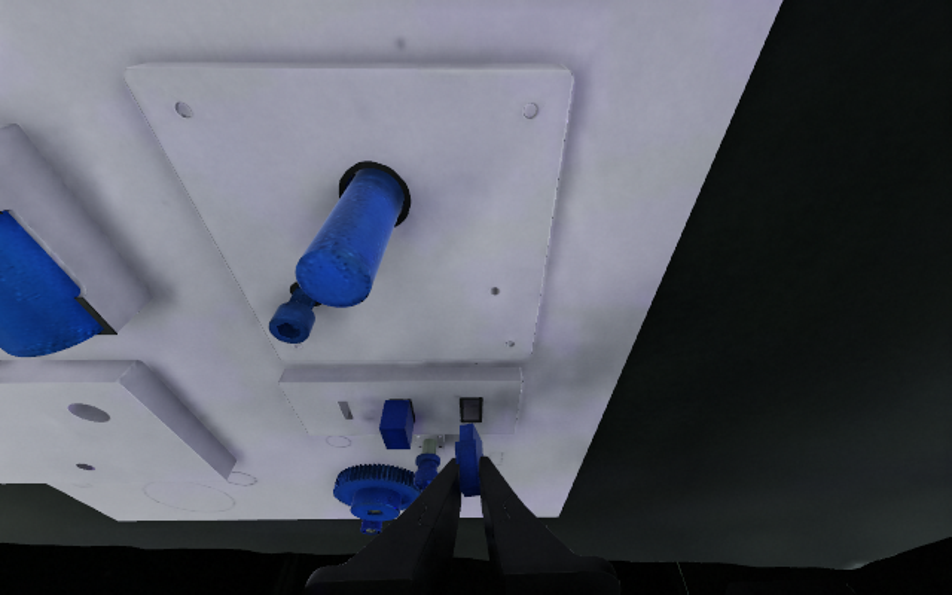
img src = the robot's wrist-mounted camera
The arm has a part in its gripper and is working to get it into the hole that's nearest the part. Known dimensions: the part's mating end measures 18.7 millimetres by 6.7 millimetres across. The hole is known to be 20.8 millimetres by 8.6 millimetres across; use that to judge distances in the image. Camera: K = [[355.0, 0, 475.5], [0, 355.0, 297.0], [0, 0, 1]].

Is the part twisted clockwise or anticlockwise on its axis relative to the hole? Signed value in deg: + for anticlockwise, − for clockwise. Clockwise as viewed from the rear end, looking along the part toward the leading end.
15

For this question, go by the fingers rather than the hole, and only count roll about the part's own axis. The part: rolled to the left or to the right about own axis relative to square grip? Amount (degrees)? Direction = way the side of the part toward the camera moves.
11 deg left

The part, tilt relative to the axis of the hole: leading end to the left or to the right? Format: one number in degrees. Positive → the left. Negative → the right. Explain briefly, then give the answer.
Leading end at (471, 434)
20 mm back along its center line: (471, 476)
If it were straight, that would be at (471, 477)
The difference has a component of 0.2 px to the right
At about 2.27 px/mm, that's 0.2 / 2.27 = 0.1 mm
Its rear end leans asin(0.1 / 20) = 0° that way
=> 0

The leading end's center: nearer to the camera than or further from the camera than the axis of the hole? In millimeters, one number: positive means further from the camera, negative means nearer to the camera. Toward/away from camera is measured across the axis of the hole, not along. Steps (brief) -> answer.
Leading end at (471, 434), hole at (471, 410)
Gap along the axis ≈ 14.3 mm
Pushed straight in, it lands at (471, 407)
Its miss has a component of 3.1 px nearer to the camera
Scale that way ≈ 1.07 px/mm
Offset = 3.1 / 1.07 = 2.9 mm
=> -2.9

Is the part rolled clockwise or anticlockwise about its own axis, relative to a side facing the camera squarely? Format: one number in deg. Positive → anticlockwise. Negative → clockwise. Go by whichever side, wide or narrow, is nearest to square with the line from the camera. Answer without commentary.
15

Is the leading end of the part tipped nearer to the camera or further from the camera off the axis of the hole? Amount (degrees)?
1 deg further

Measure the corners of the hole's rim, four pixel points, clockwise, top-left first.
(462, 399), (479, 399), (479, 421), (463, 421)

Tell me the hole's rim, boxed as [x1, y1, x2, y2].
[462, 399, 479, 421]

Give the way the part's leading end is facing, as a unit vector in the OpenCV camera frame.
[-0.01, -0.64, 0.77]

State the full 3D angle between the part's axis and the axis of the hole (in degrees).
1
